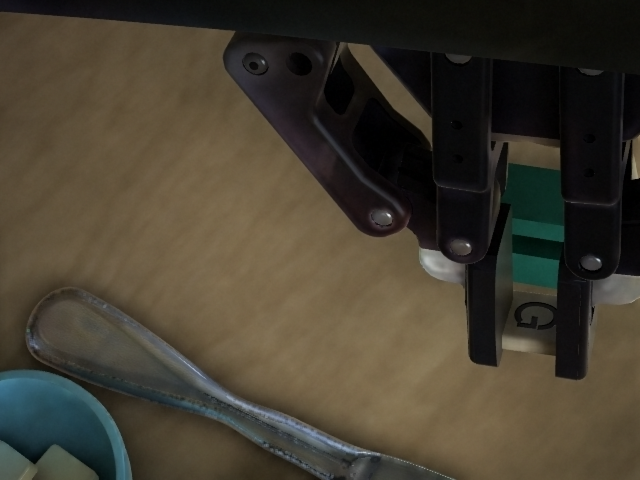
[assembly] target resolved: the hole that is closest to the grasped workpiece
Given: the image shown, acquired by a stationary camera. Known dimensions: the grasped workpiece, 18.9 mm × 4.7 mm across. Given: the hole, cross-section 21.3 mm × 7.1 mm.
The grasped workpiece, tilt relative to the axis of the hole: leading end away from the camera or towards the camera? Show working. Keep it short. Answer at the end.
If it were straight, the grasped workpiece would be seen about 45° from end-on
It's seen about 41° from end-on
Its tail end leans 45 - 41 = 4° towards the camera, so its leading end points away from the camera
Answer: away
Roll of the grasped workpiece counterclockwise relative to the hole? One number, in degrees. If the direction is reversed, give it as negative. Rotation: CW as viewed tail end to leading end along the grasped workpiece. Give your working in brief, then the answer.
Across its leading end, its midline runs from (506, 294) to (578, 303)
Matched to the hole, that would run from (506, 292) to (578, 304)
So it's rolled about 4° counterclockwise
Answer: +4
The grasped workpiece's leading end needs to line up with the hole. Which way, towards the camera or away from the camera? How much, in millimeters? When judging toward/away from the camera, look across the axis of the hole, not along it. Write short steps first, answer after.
Leading end at (542, 298), hole at (543, 248)
Gap along the axis ≈ 26.3 mm
Pushed straight in, it lands at (556, 232)
Its miss has a component of 17.9 px towards the camera
Scale that way ≈ 2.66 px/mm
Offset = 17.9 / 2.66 = 6.7 mm
Answer: 6.7 mm away
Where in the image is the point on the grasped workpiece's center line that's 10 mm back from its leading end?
(536, 324)
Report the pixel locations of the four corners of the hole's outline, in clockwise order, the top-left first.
(506, 233), (583, 245), (580, 263), (505, 251)
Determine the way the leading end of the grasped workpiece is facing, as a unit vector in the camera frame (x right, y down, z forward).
[0.27, -0.61, 0.74]
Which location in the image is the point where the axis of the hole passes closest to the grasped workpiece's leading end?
(529, 314)
